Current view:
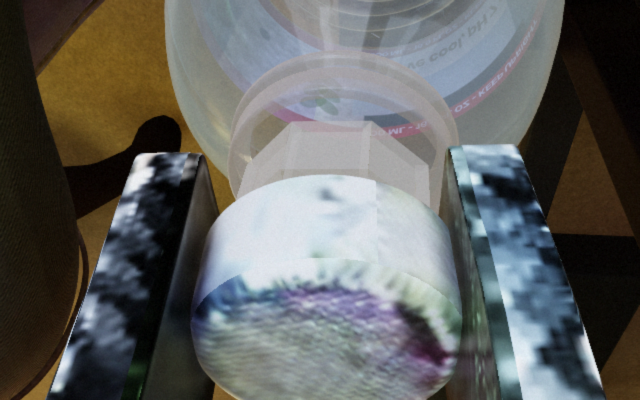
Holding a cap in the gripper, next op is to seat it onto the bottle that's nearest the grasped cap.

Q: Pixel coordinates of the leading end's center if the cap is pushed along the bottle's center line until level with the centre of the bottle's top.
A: [331, 258]
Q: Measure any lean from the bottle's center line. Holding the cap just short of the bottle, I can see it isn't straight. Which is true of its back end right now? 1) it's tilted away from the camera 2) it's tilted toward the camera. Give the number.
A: 2
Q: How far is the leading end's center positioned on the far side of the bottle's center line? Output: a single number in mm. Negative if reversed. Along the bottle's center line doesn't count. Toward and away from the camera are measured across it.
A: 3
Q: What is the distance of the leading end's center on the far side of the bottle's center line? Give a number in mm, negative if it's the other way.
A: 3
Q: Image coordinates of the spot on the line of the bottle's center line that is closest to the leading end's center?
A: [330, 254]
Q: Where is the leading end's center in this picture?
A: [329, 270]
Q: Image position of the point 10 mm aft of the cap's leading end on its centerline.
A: [327, 352]
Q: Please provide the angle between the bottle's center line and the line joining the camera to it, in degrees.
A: 48 degrees
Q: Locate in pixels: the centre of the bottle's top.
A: [331, 242]
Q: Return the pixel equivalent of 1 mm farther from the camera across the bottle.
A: 6.4
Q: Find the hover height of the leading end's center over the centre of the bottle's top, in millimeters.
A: 2 mm
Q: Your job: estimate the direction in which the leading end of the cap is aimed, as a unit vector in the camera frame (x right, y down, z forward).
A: [0.03, -0.67, 0.74]
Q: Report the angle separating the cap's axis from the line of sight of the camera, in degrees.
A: 49 degrees
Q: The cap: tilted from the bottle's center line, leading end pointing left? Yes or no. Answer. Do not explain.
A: Yes
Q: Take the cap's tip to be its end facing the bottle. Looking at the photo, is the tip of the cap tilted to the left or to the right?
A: To the left.
